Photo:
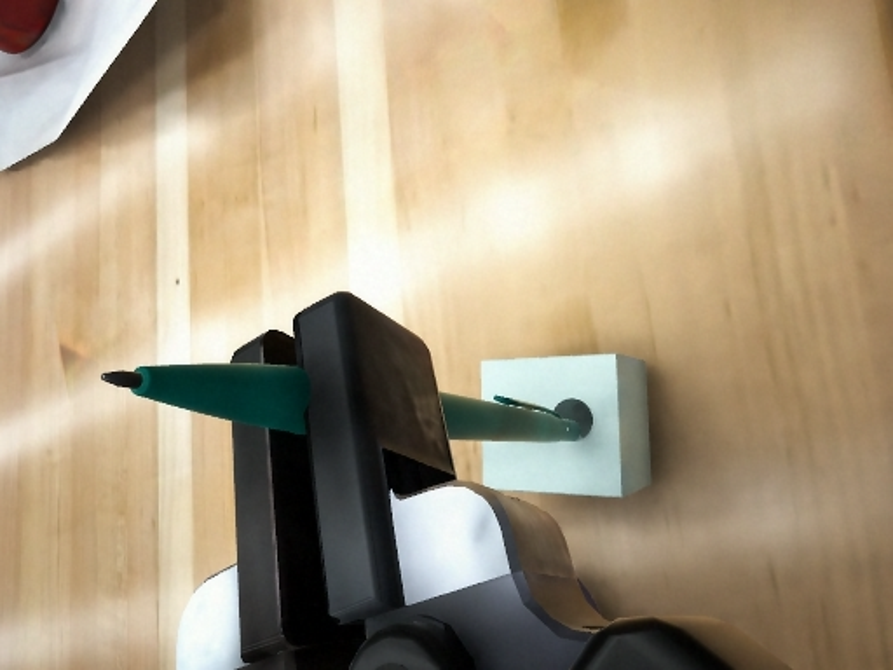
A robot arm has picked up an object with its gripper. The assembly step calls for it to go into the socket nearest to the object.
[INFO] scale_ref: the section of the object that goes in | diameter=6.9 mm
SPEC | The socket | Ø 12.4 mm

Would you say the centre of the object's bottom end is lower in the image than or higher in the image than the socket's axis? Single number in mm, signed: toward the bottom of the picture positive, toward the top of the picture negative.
3.1
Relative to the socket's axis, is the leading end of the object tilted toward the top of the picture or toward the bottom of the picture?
Down
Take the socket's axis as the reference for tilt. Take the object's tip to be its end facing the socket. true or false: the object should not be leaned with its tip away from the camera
true
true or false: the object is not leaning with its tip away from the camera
false
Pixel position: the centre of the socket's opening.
x=572, y=419
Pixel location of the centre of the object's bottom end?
x=571, y=430
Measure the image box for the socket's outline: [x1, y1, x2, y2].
[551, 398, 592, 441]
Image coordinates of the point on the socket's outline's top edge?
x=569, y=398
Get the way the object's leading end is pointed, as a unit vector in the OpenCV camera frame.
[0.44, 0.17, 0.88]
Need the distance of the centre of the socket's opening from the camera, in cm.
18.9 cm
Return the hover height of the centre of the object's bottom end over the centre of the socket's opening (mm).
1.8 mm
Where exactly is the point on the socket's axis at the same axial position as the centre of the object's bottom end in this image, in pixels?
x=570, y=419
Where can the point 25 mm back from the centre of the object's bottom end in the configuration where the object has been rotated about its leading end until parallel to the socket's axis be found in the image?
x=538, y=434
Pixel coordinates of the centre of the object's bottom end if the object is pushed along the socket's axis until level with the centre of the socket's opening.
x=573, y=430
